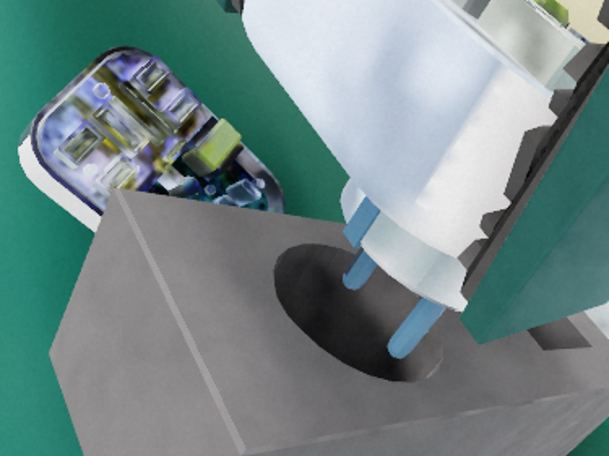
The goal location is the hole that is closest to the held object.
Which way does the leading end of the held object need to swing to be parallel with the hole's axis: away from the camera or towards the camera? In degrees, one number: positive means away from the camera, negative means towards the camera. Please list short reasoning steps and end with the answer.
If it were straight, the held object would be seen about 59° from end-on
It's seen about 59° from end-on
Its rear end leans 59 - 59 = 0°
Answer: 0
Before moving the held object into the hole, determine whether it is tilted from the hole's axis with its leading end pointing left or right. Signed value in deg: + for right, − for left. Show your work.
Leading end at (370, 318)
50 mm back along its center line: (525, 109)
If it were straight, that would be at (523, 107)
The difference has a component of 2.3 px right
At about 6.11 px/mm, that's 2.3 / 6.11 = 0.4 mm
Its rear end leans asin(0.4 / 50) = 0° that way
Answer: 0
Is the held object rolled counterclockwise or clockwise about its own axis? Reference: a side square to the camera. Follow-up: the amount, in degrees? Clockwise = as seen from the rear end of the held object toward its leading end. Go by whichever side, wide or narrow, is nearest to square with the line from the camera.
Clockwise, 36°
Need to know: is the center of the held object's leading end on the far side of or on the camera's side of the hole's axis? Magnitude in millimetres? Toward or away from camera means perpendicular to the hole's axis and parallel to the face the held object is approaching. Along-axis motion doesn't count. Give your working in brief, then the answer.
Leading end at (370, 318), hole at (363, 308)
Gap along the axis ≈ 1.1 mm
Pushed straight in, it lands at (367, 322)
Its miss has a component of 9.2 px towards the camera
Scale that way ≈ 2.53 px/mm
Offset = 9.2 / 2.53 = 3.6 mm
Answer: Camera's side, 3.6 mm
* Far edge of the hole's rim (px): (389, 273)
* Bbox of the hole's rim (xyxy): [273, 243, 443, 382]
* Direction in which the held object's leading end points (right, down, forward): [-0.56, 0.68, 0.47]
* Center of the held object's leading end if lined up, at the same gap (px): (366, 304)
